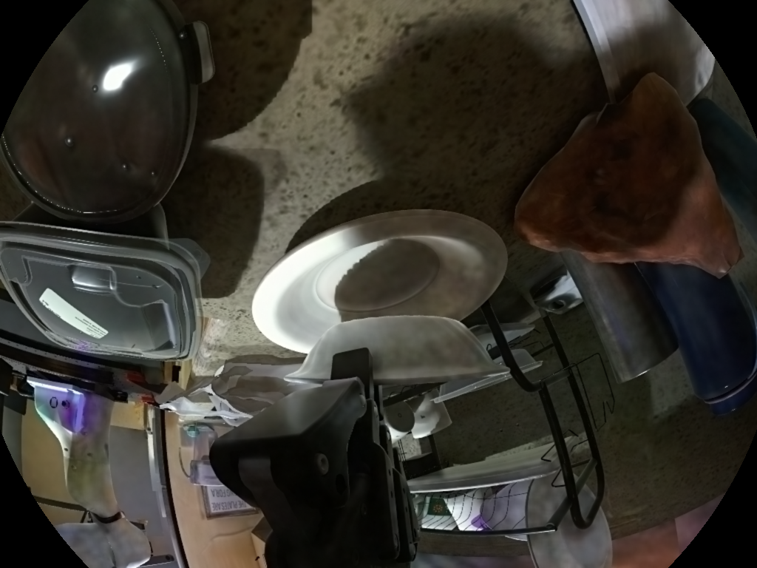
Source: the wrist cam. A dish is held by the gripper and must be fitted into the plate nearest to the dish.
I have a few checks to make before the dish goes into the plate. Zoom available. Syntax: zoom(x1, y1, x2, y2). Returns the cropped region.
zoom(120, 20, 530, 430)
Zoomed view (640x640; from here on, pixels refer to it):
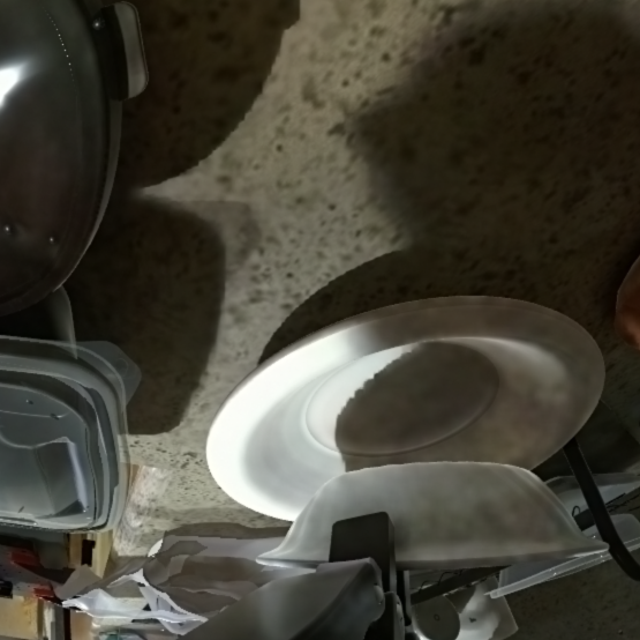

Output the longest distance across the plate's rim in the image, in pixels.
358

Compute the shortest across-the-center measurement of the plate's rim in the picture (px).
168

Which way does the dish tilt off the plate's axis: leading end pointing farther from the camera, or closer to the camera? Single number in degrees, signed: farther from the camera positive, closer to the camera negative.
-12

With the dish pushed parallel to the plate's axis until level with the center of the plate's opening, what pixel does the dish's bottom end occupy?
(423,454)

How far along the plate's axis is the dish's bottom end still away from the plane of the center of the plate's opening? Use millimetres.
16 mm

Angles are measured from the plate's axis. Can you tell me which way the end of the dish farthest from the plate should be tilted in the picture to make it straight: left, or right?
Right

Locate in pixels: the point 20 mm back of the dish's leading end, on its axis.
(431,516)

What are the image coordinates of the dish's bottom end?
(430,480)

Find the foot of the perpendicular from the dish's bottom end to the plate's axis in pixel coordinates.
(424,483)

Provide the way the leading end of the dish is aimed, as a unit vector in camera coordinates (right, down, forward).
[-0.02, -0.95, 0.31]

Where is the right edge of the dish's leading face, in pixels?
(528,474)
